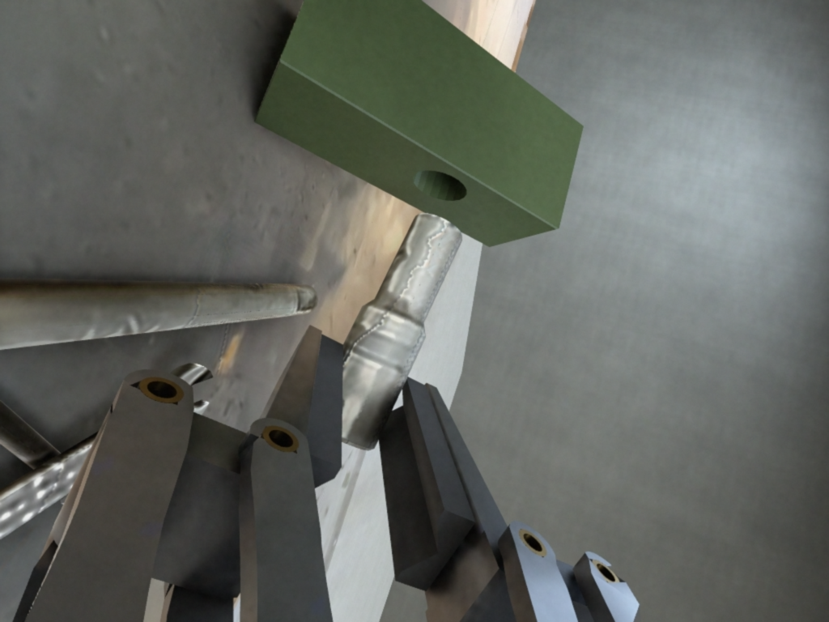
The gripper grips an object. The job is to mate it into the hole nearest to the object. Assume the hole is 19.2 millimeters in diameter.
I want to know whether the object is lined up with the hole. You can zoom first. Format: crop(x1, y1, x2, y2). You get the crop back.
crop(220, 110, 590, 480)
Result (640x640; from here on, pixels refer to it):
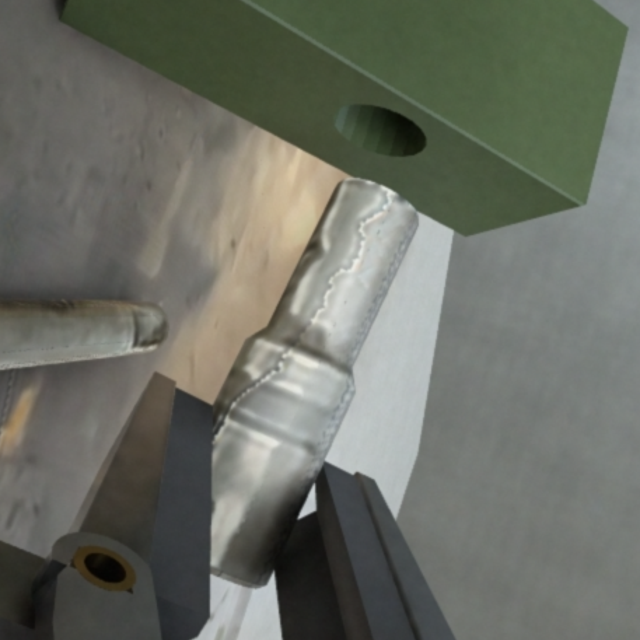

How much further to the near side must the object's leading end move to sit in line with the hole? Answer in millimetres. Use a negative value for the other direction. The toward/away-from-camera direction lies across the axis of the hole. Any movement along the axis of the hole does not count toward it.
0

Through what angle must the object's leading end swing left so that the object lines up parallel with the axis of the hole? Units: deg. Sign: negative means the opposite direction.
+8

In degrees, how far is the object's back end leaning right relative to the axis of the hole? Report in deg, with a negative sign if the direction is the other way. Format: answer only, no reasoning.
-8

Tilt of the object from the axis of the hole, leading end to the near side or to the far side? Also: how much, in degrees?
Near side, 1°
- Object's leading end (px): (378, 202)
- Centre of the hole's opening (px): (379, 131)
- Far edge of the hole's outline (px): (374, 152)
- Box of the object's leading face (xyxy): [337, 176, 420, 226]
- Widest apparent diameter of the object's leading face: 91 px
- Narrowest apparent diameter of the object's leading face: 33 px
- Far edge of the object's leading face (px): (373, 217)
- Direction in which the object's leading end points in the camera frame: [0.42, -0.89, 0.18]
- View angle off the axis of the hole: 63°
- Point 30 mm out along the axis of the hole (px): (337, 270)
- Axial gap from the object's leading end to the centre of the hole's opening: 14 mm
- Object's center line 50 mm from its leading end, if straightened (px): (305, 448)
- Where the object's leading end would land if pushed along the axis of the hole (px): (398, 137)
